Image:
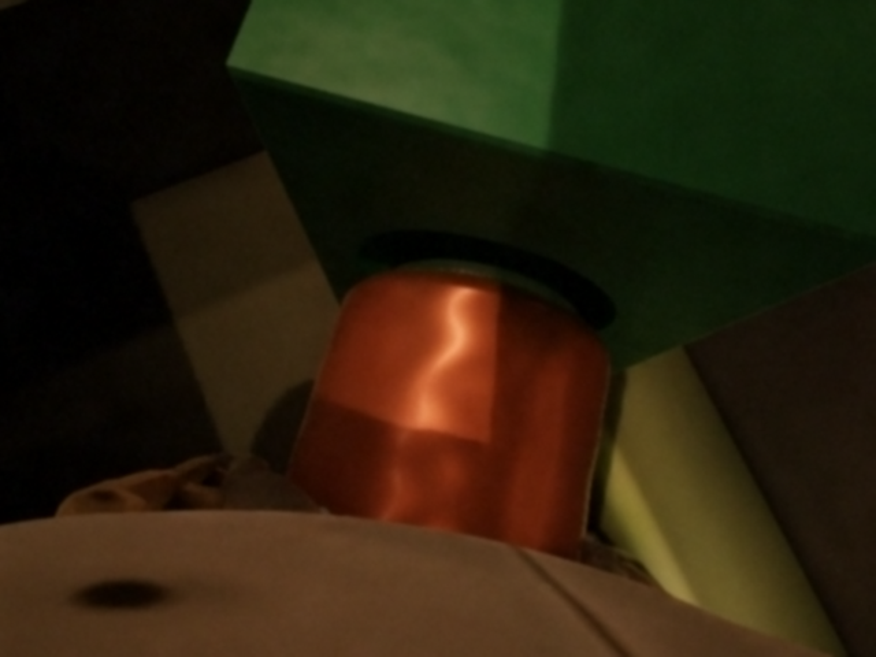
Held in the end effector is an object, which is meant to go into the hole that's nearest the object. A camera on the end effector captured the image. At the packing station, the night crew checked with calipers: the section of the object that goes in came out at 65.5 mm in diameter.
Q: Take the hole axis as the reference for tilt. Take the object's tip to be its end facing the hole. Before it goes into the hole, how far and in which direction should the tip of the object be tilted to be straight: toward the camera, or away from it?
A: 5° toward the camera
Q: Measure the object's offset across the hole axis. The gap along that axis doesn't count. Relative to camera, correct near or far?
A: Far
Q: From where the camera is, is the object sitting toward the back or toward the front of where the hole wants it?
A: front
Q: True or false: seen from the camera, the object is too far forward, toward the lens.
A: True
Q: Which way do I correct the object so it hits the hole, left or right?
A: left
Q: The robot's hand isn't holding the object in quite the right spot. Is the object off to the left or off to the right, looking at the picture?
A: It's off to the right.
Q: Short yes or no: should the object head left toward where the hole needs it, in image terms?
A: Yes
